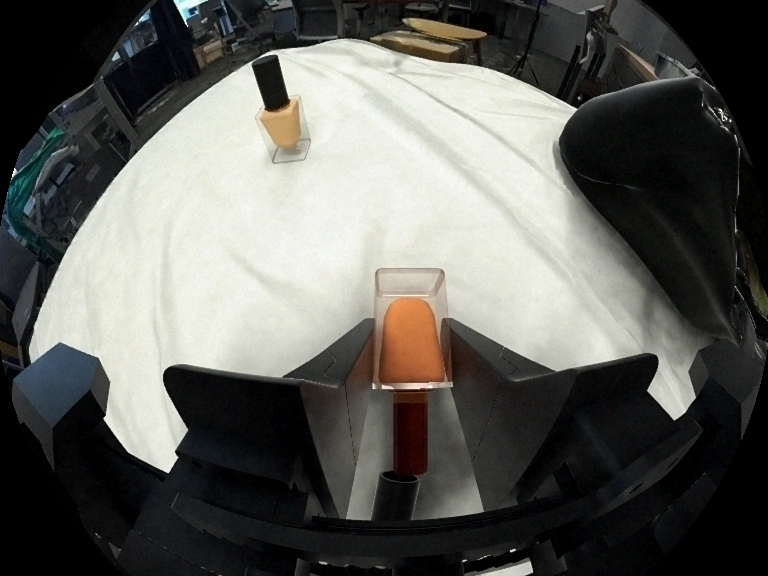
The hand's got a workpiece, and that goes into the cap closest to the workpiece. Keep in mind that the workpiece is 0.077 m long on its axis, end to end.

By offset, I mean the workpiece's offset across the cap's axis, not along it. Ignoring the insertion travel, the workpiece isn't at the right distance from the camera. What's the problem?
It's too close to the camera.

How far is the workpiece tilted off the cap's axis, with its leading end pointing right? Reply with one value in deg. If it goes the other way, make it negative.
9

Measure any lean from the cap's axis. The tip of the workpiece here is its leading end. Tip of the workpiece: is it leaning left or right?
Right.

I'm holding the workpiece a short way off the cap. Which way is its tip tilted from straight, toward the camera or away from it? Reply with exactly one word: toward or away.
away

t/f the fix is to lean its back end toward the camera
false
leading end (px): (410, 470)
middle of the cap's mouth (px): (399, 476)
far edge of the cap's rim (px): (400, 472)
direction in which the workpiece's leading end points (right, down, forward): [0.00, 0.93, -0.37]
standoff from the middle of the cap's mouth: 5 mm
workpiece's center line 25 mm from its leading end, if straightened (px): (420, 408)
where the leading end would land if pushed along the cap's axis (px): (408, 482)
